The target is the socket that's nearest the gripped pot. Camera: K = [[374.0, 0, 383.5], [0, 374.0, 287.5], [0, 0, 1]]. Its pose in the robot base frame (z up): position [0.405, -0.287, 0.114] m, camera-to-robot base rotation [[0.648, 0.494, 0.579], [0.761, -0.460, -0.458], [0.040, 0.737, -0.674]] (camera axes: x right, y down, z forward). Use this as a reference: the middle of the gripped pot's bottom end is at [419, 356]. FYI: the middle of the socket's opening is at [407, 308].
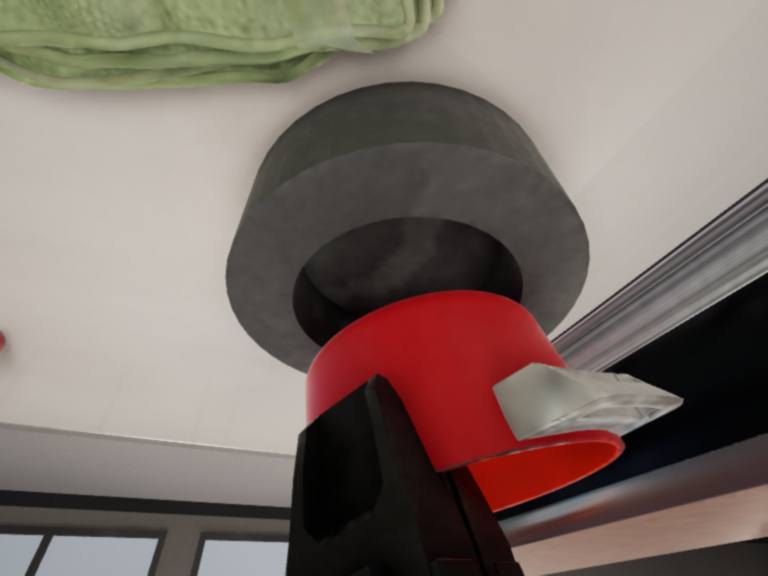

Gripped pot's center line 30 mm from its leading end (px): [446, 441]
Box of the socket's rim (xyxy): [292, 216, 522, 366]
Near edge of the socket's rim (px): [395, 217]
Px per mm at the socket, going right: 2.7
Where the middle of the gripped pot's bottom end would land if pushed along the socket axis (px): [414, 317]
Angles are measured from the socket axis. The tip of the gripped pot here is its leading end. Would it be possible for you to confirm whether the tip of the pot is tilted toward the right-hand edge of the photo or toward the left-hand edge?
It is tilted toward the left-hand edge.
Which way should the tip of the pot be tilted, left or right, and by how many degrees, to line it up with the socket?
Right, 10 degrees
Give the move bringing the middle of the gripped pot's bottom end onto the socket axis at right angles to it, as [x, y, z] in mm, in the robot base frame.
[-6.2, 1.2, 0.0]
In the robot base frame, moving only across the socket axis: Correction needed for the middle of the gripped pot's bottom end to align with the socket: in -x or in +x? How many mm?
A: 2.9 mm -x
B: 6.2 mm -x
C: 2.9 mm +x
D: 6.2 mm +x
B
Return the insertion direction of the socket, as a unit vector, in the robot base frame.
[0.00, 0.00, -1.00]
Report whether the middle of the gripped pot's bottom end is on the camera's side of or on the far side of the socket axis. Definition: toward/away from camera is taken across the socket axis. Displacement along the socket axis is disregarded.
Far side
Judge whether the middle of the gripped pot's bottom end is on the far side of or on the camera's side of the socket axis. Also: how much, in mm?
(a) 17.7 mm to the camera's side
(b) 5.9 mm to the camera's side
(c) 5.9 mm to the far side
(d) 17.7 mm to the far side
c
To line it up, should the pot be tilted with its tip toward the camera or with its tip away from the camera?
Tilt it 4° with its tip away from the camera.
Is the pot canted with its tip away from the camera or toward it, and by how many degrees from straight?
Tip toward the camera, 4°
